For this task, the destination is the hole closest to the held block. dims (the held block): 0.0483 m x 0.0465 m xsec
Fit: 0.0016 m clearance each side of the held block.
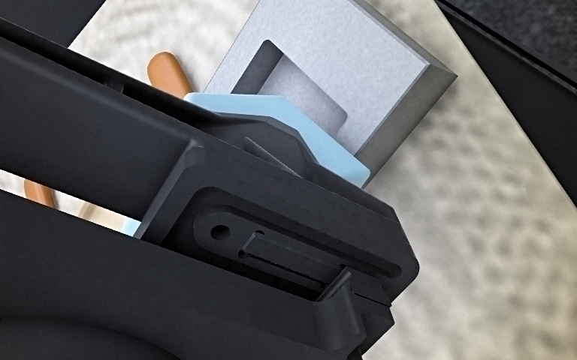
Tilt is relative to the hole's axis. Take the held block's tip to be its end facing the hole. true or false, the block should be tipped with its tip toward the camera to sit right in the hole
true

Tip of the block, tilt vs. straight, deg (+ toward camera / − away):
-2°

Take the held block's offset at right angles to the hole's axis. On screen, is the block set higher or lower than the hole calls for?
lower

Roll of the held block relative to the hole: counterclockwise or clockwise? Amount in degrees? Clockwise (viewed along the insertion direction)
2° counterclockwise

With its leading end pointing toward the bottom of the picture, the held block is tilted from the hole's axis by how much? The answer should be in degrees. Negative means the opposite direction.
-4

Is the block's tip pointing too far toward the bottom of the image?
No

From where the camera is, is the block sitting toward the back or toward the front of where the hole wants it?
front

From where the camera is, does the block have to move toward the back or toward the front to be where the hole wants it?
back

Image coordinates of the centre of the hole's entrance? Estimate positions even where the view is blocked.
(272, 123)

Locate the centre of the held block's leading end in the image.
(295, 177)

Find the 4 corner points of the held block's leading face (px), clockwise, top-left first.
(283, 94), (373, 171), (307, 260), (228, 183)

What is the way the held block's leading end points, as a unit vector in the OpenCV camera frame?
[0.52, -0.11, 0.85]

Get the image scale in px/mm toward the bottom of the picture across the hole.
2.4

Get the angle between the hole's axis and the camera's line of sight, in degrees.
36

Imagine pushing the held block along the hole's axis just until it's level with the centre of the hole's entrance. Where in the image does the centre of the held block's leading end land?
(299, 177)

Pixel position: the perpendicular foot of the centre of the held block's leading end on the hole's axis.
(267, 123)
